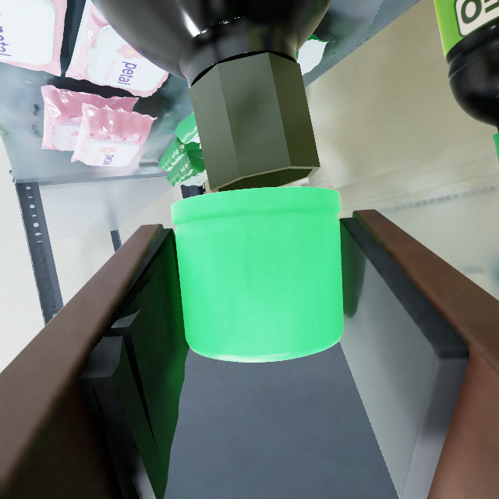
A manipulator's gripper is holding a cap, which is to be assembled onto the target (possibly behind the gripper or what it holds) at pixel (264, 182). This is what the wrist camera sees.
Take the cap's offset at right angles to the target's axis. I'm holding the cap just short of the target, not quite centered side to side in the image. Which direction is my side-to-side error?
Leftward.

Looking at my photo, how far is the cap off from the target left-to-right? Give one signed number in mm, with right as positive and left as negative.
-2.7 mm

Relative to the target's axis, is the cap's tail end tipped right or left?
left

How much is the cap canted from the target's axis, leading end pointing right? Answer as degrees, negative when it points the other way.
7.7

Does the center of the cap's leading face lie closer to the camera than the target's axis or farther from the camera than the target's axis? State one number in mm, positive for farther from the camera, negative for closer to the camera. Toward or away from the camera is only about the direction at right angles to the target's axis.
-12.4

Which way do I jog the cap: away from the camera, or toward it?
away
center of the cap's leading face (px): (254,201)
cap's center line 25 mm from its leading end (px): (264,336)
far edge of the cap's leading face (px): (257,209)
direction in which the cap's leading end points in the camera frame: [-0.07, -1.00, -0.02]
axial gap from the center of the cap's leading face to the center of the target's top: 4.9 mm
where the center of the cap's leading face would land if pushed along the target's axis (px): (249,175)
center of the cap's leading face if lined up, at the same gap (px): (269,204)
